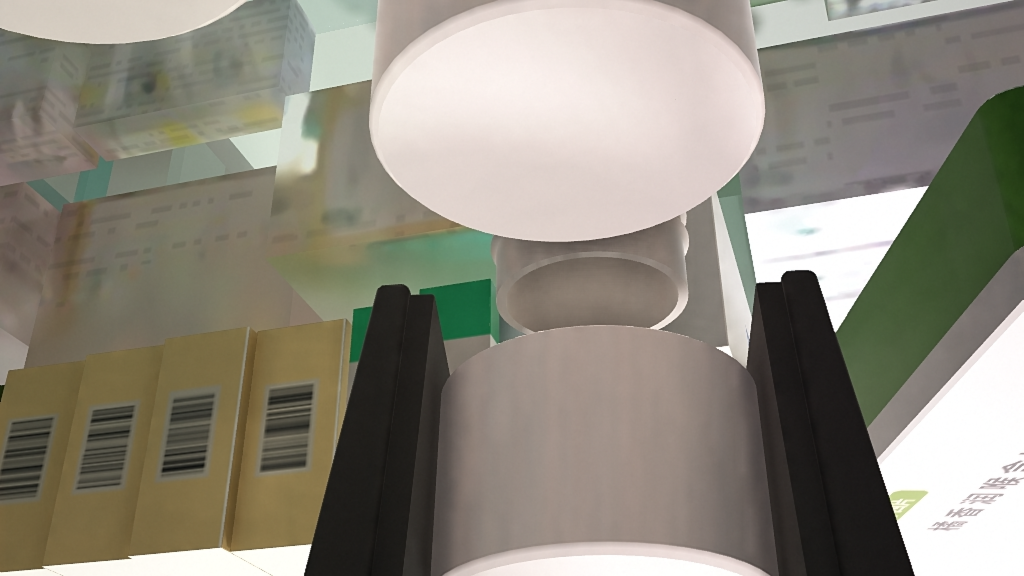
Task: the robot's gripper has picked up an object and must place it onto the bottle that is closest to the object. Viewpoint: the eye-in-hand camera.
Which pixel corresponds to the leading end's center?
(597, 404)

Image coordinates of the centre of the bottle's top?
(591, 301)

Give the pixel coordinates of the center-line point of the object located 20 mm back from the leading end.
(601, 556)

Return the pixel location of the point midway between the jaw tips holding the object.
(595, 344)

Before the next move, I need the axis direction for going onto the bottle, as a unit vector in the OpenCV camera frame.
[0.00, -0.87, 0.50]

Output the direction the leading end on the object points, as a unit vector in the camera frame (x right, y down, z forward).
[0.02, -0.84, 0.55]

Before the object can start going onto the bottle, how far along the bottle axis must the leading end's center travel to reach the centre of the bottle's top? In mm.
15 mm

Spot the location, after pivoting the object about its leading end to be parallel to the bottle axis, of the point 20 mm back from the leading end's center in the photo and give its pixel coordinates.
(604, 559)

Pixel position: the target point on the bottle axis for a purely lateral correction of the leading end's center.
(596, 405)

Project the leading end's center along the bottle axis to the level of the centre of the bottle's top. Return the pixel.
(592, 300)

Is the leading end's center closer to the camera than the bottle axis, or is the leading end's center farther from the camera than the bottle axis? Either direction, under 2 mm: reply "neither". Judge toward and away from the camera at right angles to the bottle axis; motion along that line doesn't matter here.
neither

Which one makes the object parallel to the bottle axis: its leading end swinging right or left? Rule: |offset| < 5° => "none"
none

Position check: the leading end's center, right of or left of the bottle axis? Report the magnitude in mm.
0 mm

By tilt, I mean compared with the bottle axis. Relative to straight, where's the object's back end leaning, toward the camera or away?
It's leaning toward the camera.
